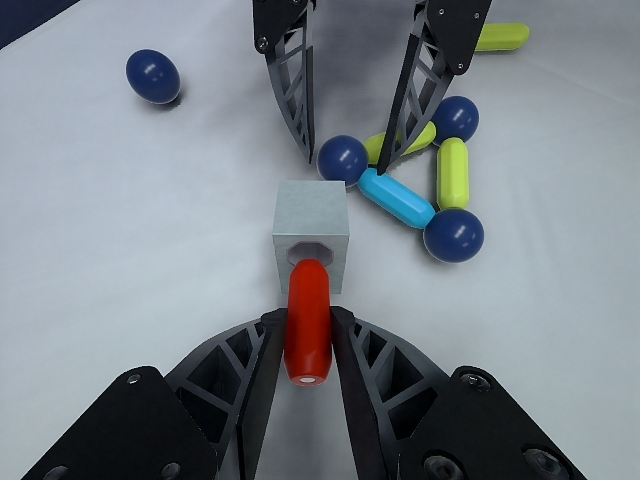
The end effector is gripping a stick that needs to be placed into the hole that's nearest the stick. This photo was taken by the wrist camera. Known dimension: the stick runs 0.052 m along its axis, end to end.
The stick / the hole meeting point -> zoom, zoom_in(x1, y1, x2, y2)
zoom_in(200, 230, 400, 430)
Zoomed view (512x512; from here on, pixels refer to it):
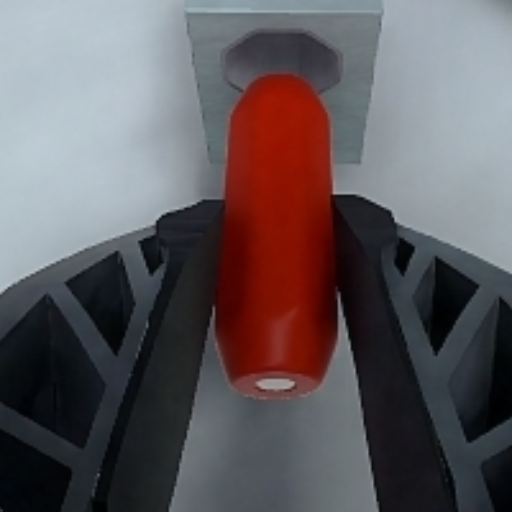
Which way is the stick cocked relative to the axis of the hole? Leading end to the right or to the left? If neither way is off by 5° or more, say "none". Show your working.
Leading end at (280, 93)
50 mm back along its center line: (276, 370)
If it were straight, that would be at (273, 375)
The difference has a component of 2.4 px to the right
At about 6.92 px/mm, that's 2.4 / 6.92 = 0.3 mm
Its tail end leans asin(0.3 / 50) = 0° that way
=> none
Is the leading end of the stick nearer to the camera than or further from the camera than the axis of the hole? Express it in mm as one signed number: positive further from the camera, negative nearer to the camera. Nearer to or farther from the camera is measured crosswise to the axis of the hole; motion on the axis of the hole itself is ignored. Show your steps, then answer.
Leading end at (280, 93), hole at (281, 67)
Gap along the axis ≈ 1.9 mm
Pushed straight in, it lands at (280, 85)
Its miss has a component of 17.6 px further from the camera
Scale that way ≈ 3.15 px/mm
Offset = 17.6 / 3.15 = 5.6 mm
=> 5.6
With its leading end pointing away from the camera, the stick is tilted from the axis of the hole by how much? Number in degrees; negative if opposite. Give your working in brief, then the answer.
If it were straight, the stick would be seen about 55° from end-on
It's seen about 52° from end-on
Its tail end leans 55 - 52 = 3° nearer to the camera, so its leading end points further from the camera
=> 3
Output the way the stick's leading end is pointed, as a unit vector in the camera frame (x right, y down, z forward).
[-0.01, -0.73, 0.68]
